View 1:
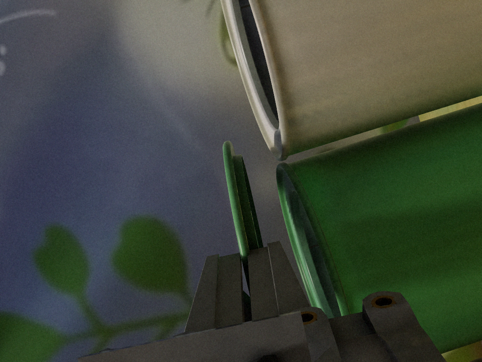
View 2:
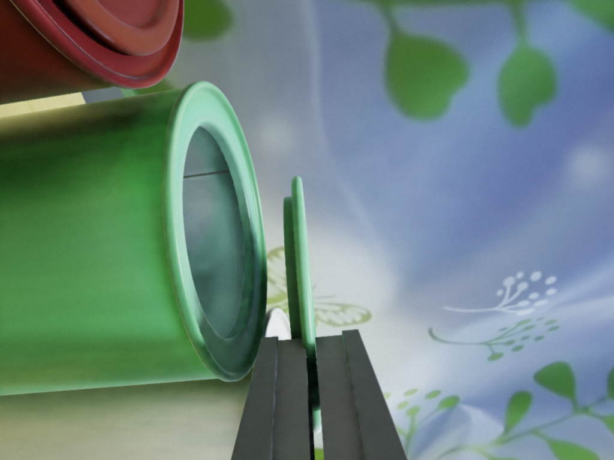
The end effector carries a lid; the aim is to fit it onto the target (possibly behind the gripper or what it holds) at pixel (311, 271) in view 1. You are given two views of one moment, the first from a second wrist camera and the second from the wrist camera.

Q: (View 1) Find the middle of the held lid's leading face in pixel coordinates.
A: (259, 239)
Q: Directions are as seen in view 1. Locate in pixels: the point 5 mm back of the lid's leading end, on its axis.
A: (248, 241)
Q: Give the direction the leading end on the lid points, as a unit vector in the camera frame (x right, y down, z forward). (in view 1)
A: [0.98, -0.21, -0.04]
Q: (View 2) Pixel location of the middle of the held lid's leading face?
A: (294, 300)
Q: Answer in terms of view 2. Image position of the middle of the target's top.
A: (233, 230)
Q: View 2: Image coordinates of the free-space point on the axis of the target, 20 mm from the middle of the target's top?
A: (288, 223)
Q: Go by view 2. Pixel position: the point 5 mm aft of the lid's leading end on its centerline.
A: (308, 299)
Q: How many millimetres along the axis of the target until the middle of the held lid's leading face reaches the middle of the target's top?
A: 19 mm
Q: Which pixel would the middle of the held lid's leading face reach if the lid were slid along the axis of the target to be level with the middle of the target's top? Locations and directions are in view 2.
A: (243, 305)
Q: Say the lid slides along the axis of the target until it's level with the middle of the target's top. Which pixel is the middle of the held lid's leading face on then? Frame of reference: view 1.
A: (301, 225)
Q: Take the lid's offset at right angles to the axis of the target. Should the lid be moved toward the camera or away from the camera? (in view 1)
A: away from the camera
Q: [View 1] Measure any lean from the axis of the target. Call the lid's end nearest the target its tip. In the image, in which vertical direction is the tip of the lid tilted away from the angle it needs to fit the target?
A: Down
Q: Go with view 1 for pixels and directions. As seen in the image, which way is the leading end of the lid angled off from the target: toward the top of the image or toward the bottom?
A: bottom
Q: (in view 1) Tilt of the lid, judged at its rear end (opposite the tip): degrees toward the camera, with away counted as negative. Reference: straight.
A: -4°
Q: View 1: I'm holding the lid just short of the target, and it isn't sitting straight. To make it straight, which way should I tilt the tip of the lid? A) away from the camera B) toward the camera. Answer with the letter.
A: A
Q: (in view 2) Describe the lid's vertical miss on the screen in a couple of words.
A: Too far down
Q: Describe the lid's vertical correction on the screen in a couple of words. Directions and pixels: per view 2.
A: Move it up
